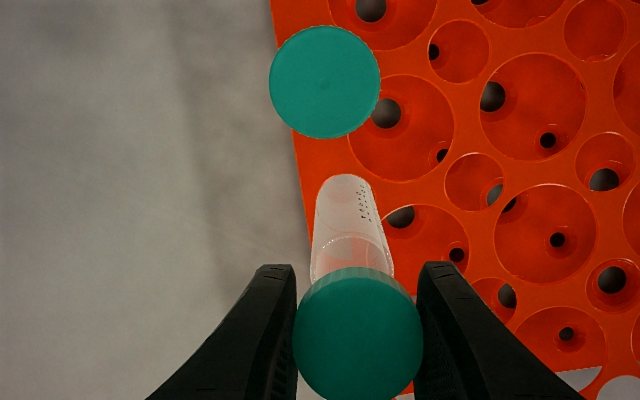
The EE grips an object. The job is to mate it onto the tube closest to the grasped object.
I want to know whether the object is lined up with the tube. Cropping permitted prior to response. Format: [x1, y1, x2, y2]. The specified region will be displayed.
[240, 150, 490, 400]
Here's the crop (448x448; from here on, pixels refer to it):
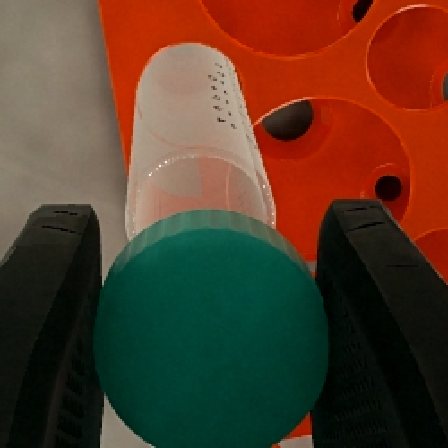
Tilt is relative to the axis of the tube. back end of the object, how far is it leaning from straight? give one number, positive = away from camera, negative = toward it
-9°
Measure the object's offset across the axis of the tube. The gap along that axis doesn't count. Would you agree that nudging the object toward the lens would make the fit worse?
No
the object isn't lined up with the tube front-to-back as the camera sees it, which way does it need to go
forward, toward the camera
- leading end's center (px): x=209, y=319
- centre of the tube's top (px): x=200, y=219
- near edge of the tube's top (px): x=192, y=146
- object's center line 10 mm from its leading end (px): x=211, y=346
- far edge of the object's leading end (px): x=221, y=429
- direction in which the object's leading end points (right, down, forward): [0.03, -0.06, 1.00]
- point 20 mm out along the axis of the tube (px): x=208, y=284
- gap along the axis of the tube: 19 mm
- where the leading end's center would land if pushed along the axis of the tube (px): x=202, y=252
